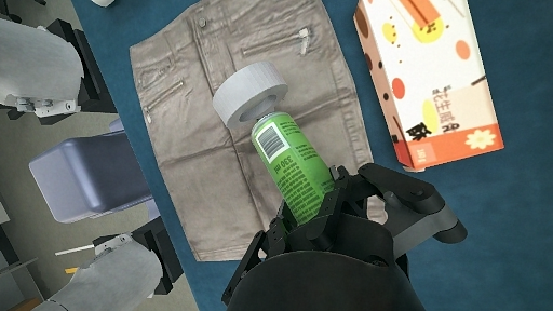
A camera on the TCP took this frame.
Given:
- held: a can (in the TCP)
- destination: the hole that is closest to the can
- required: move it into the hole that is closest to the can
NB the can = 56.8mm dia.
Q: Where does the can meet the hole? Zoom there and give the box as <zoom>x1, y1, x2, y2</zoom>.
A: <zoom>190, 70, 370, 250</zoom>
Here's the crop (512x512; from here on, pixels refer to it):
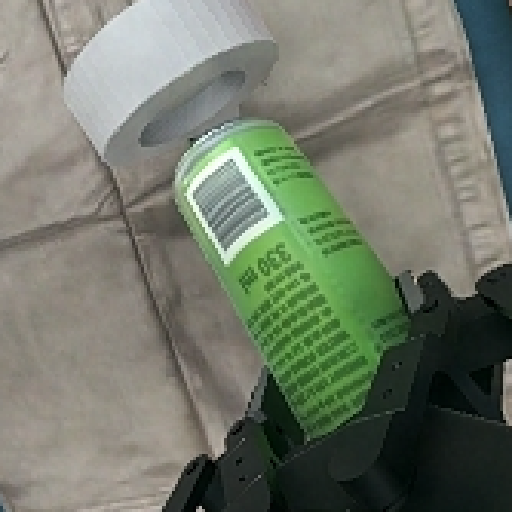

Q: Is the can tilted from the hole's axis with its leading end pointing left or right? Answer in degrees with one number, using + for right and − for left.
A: 0

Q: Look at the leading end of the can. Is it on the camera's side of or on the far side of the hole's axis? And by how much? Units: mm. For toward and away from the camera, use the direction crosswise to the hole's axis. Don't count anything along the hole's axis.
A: Can't tell exactly from this view: probably between 24.0 mm to the camera's side and 2.0 mm to the camera's side. I'd look again from closer, or from another side.

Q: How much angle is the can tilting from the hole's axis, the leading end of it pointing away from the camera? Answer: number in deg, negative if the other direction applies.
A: 23

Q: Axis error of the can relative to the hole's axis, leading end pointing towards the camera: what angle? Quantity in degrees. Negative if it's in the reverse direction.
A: -23
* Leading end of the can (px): (223, 156)
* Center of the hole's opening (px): (193, 110)
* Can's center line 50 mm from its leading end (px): (280, 245)
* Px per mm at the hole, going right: 2.2
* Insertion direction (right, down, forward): [-0.54, -0.84, -0.02]
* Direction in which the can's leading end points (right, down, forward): [-0.48, -0.79, 0.38]
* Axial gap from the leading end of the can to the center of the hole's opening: 26.3 mm
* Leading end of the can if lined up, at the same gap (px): (224, 158)
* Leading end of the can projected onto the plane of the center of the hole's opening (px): (191, 106)
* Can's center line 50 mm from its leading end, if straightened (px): (284, 250)
